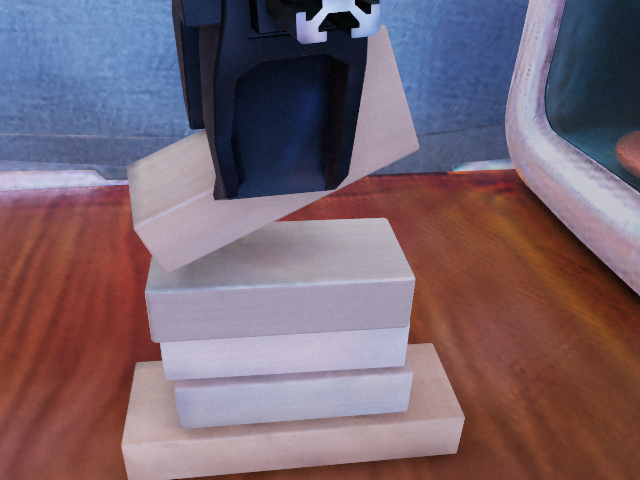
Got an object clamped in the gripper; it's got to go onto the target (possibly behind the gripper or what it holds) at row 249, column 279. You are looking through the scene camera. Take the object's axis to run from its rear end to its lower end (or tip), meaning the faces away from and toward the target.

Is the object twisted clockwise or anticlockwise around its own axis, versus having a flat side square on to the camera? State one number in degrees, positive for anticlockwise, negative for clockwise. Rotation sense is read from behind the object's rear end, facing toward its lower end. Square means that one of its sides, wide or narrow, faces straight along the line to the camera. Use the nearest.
2
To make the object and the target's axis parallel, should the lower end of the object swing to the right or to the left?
left
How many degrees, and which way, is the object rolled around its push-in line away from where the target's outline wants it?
10° counterclockwise.
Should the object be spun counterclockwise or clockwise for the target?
Clockwise
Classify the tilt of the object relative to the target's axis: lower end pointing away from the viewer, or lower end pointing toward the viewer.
away
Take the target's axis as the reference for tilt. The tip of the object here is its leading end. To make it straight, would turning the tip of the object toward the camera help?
Yes
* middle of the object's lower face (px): (277, 181)
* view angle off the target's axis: 57°
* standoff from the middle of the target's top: 18.0 mm
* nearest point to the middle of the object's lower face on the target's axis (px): (279, 183)
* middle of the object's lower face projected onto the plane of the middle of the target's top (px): (277, 247)
